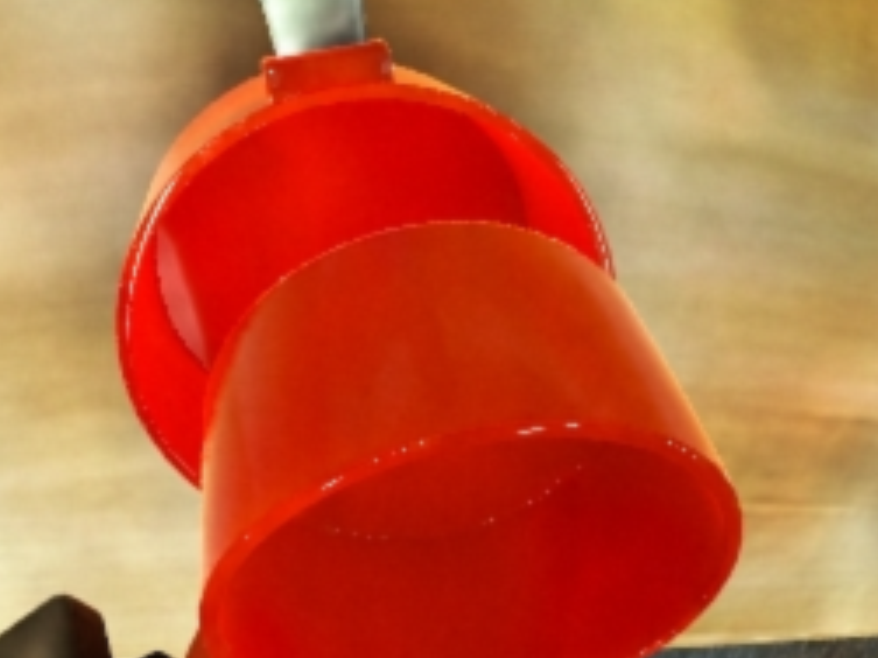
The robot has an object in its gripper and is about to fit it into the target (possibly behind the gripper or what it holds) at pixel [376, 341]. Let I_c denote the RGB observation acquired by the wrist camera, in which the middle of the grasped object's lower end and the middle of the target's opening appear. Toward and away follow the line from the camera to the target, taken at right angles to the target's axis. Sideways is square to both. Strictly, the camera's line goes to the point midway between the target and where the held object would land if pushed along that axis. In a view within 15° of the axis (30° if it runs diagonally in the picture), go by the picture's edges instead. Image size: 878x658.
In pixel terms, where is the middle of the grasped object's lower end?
(428, 402)

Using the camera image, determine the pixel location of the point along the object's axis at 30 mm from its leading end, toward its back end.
(476, 598)

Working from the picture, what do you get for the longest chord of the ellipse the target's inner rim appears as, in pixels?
475 px

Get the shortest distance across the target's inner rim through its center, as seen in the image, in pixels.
428 px

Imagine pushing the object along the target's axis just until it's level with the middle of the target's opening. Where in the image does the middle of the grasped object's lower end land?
(412, 363)

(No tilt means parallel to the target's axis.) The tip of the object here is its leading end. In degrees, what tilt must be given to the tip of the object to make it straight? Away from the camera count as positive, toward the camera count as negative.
+14.7°

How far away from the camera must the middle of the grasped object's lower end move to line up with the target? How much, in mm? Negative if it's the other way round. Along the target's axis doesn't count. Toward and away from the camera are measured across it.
-5.2

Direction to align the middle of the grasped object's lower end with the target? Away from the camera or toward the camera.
Toward
